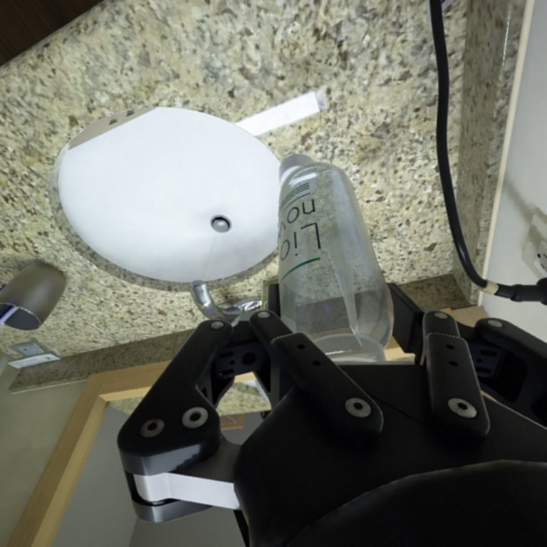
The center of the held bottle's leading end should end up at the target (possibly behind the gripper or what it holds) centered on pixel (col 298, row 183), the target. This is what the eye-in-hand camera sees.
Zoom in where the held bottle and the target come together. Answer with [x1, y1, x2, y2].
[210, 110, 440, 340]
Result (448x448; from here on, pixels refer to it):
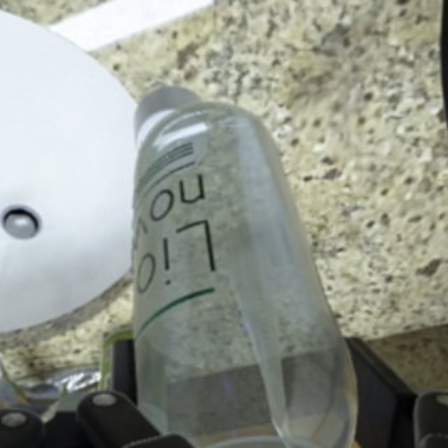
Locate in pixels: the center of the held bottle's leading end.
(204, 163)
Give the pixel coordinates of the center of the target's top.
(172, 143)
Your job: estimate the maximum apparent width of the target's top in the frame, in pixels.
73 px
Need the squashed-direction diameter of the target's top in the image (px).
65 px
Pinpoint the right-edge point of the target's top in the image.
(208, 138)
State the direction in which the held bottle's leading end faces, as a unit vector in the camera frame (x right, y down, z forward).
[0.00, -0.76, 0.65]
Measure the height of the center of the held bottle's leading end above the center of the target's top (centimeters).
3.8 cm
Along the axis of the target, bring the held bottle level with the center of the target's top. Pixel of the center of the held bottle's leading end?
(198, 119)
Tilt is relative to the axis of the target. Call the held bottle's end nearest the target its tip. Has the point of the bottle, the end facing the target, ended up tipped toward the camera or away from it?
Toward the camera
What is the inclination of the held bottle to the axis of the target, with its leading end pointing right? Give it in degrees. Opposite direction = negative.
-1
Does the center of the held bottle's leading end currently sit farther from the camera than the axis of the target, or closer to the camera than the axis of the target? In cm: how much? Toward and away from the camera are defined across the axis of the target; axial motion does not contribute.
Closer, 1.0 cm
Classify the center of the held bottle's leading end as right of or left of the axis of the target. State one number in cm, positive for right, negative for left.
1.3
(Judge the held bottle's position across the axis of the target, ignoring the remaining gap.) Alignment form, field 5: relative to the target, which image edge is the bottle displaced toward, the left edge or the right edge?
Right edge
